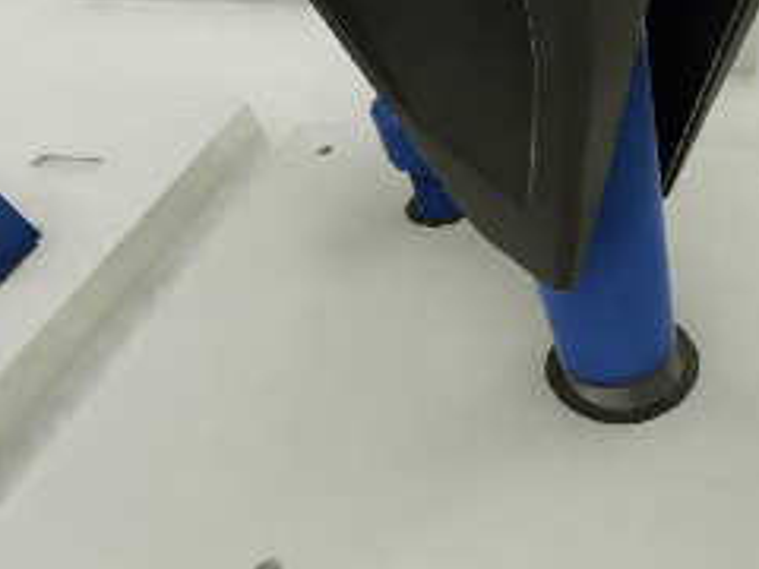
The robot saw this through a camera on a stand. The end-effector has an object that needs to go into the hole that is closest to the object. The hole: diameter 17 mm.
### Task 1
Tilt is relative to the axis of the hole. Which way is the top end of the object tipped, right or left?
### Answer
It's tipped left.

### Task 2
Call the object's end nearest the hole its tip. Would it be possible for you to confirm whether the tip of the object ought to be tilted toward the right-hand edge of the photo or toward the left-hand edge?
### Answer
It ought to be tilted toward the left-hand edge.

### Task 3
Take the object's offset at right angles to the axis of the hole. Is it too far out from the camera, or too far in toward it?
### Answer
Too far in toward the camera, 1 mm.

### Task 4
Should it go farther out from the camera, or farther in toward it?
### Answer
Farther out from the camera, 1 mm.

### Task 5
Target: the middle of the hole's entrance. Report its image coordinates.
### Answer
(622, 360)

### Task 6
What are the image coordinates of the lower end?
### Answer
(617, 347)

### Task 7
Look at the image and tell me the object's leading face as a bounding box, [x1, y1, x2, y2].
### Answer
[560, 307, 676, 391]

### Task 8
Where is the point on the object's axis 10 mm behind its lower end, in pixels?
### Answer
(604, 289)

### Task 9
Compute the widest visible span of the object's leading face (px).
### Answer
118

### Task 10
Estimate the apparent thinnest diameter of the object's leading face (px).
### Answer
82

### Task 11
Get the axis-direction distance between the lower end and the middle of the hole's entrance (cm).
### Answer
0.5

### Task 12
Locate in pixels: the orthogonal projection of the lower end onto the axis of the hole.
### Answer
(622, 339)

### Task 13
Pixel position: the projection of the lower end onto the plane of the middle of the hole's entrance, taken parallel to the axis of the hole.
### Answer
(617, 368)

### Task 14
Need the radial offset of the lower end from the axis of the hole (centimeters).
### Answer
0.2
